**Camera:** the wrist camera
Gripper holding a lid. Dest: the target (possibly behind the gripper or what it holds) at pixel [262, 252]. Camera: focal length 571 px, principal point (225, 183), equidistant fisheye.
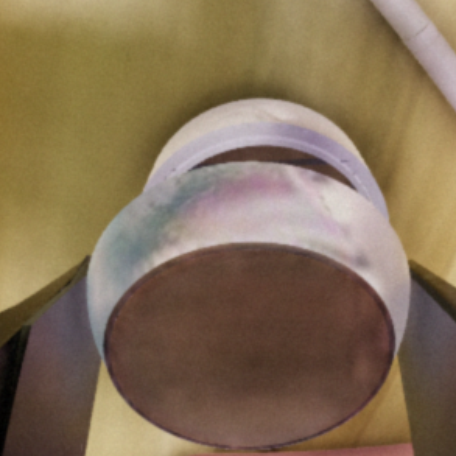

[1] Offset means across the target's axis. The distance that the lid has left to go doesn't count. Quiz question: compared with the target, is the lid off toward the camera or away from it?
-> Toward it
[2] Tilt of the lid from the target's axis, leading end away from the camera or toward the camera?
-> Toward
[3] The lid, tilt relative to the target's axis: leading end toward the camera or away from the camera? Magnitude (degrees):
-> 3 deg toward
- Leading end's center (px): (248, 310)
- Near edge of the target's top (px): (258, 137)
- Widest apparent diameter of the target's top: 237 px
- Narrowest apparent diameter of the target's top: 203 px
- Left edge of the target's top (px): (142, 255)
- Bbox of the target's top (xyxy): [142, 138, 379, 343]
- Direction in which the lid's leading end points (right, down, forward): [0.02, -0.47, 0.88]
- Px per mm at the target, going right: 3.5
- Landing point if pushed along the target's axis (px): (247, 237)
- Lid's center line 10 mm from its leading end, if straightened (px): (248, 338)
